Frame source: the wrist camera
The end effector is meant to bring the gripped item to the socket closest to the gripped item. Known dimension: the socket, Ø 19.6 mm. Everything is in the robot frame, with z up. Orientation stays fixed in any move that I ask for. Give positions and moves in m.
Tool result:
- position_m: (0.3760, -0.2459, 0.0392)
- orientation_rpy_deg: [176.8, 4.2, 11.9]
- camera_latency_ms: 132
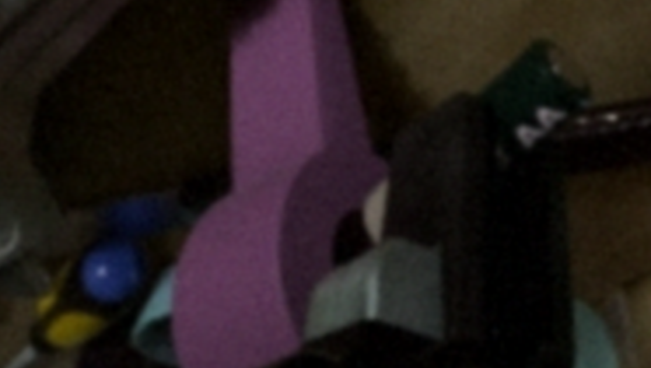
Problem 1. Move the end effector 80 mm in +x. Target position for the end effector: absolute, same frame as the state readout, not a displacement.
(0.4560, -0.2459, 0.0392)
